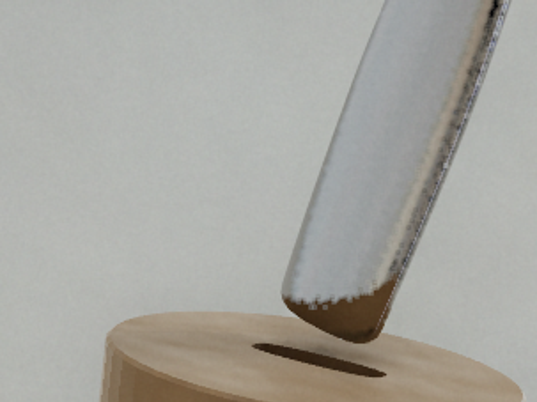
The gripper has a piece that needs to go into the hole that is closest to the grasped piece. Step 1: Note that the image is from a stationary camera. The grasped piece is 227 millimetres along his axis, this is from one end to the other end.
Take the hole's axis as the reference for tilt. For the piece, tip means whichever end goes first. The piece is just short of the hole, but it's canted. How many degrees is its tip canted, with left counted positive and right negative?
+11°
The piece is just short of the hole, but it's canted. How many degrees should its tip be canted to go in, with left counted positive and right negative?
-11°
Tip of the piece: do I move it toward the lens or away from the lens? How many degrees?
Toward the lens, 7°
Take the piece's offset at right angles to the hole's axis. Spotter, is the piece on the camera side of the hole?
No
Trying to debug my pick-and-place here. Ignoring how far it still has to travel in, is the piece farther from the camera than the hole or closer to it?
Farther
